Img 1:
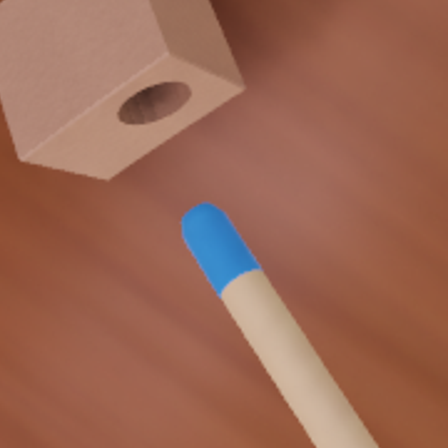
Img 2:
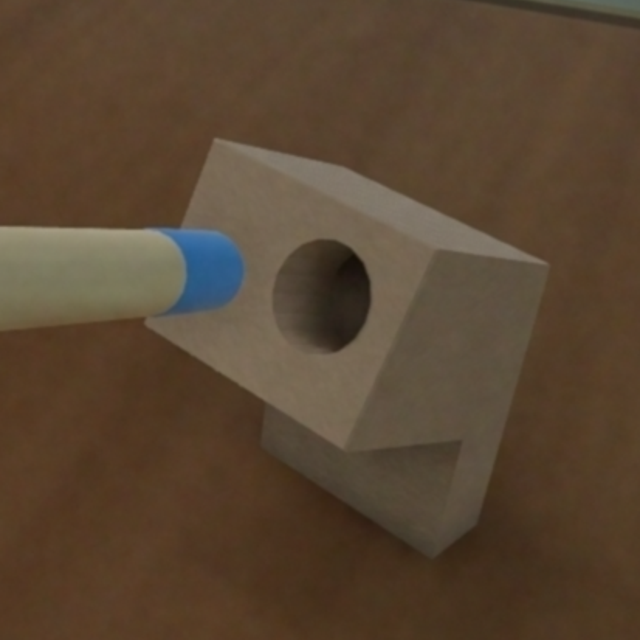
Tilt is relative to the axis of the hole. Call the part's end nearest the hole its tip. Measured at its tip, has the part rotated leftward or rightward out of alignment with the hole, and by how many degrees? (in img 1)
Leftward, 10°
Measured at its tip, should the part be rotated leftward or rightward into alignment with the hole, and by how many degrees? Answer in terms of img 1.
Rightward, 10°
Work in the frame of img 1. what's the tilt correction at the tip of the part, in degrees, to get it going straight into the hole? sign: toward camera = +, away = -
+6°
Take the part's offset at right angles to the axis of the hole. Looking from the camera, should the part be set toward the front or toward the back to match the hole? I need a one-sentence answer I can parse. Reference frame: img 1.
It should be set toward the back.
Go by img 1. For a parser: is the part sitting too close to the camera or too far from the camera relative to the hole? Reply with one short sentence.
It is too close to the camera.
